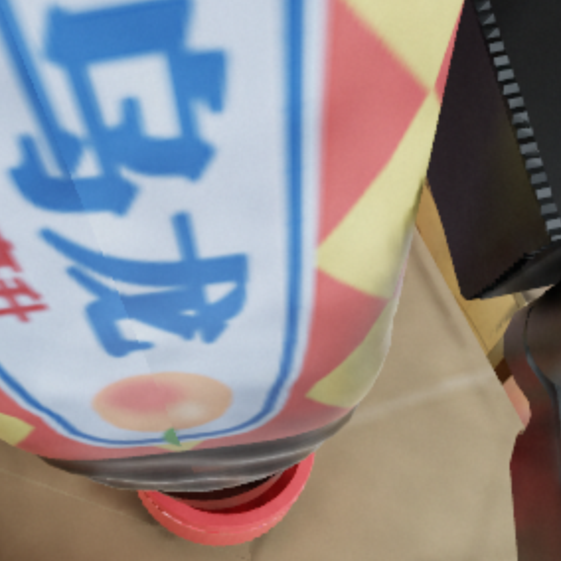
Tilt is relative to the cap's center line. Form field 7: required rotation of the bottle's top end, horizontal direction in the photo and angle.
Right, 10°

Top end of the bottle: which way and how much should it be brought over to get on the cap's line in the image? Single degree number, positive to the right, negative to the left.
10°

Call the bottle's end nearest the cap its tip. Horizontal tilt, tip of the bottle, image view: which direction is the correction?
Left

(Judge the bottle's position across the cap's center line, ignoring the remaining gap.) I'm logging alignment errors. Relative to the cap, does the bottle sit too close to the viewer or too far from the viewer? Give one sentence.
It sits too close to the viewer.

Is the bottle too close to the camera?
Yes.

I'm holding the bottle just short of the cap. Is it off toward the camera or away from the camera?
It's off toward the camera.

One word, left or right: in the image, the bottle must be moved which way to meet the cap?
right

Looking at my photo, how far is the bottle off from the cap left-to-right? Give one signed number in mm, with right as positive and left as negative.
-2.0 mm

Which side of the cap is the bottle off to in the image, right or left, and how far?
Left, 2.0 mm

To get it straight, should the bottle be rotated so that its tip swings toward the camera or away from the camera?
Toward the camera

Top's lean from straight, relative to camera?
4° toward the camera.
